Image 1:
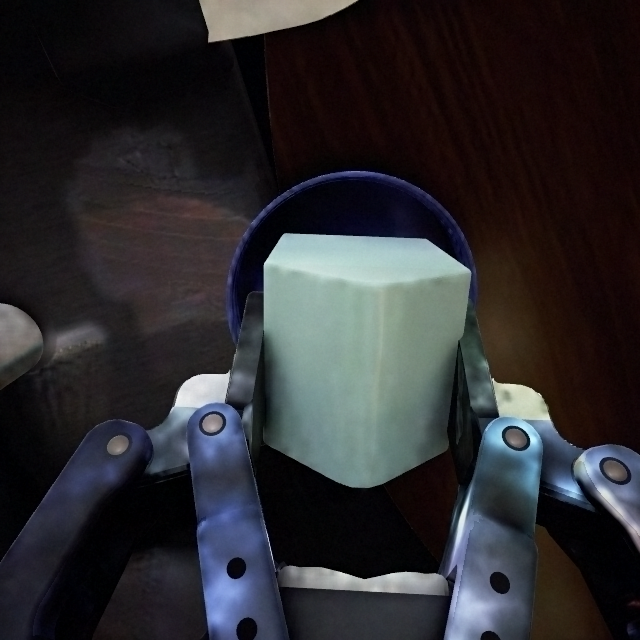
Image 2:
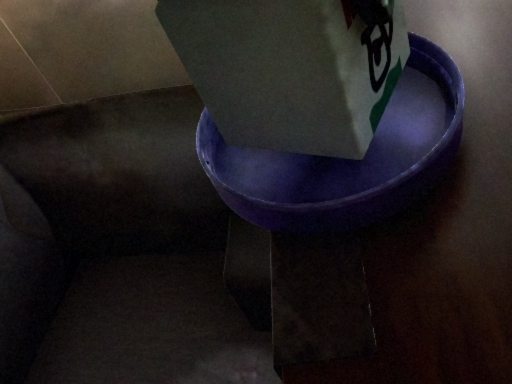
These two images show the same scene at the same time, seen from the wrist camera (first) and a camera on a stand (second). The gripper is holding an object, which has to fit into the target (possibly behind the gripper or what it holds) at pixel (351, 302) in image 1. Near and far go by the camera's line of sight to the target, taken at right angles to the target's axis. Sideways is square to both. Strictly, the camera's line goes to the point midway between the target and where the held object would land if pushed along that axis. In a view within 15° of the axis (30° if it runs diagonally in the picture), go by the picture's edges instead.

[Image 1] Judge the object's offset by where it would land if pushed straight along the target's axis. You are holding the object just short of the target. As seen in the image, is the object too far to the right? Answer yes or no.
No

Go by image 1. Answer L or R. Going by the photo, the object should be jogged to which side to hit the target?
R

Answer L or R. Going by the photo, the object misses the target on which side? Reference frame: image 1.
L

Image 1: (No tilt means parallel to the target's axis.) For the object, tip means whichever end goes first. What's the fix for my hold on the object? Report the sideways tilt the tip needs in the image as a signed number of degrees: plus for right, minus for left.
-3°

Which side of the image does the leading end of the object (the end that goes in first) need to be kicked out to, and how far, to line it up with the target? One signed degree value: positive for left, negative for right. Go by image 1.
3°

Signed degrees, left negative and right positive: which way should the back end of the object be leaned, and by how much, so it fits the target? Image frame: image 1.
+3°
